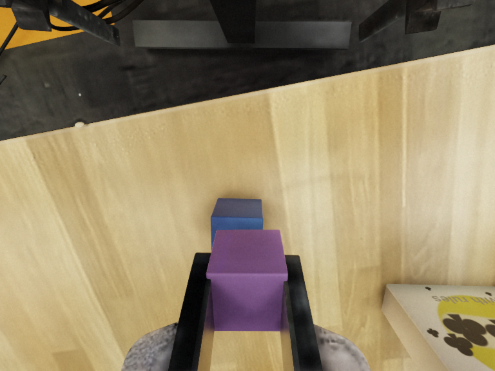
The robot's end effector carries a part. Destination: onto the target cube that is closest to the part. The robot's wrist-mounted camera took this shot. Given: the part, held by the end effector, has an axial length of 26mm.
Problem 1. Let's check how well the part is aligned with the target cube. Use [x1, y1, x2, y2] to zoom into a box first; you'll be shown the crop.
[170, 170, 320, 320]
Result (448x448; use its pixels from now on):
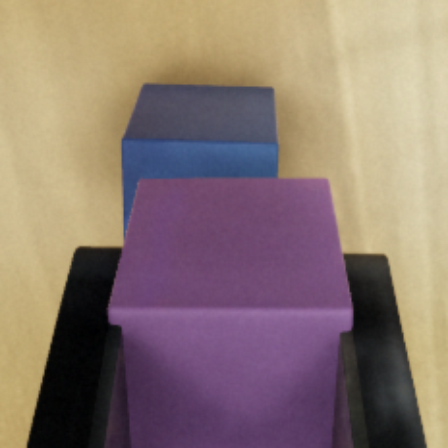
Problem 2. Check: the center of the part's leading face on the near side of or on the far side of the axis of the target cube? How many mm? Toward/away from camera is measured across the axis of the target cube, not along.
4.9 mm to the near side
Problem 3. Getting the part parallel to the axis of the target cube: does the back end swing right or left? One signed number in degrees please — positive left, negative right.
1
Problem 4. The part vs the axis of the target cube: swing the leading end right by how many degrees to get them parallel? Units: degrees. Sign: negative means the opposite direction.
1
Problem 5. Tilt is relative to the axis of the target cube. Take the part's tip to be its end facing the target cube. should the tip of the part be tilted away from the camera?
yes
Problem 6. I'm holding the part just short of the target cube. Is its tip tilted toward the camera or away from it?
Toward the camera.
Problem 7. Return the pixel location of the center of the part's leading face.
(234, 253)
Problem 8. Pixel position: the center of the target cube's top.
(199, 211)
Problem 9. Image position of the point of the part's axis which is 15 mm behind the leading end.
(233, 331)
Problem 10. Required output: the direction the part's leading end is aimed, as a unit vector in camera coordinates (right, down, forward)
[0.02, -0.38, 0.92]
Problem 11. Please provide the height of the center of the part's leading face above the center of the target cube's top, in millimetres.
18.7
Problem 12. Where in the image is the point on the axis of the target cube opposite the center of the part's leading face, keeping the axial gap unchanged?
(190, 279)
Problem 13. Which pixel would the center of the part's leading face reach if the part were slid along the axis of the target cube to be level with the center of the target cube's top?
(237, 188)
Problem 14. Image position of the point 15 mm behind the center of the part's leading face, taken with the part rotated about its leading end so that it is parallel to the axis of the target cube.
(232, 324)
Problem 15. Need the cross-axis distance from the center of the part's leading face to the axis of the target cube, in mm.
7.7
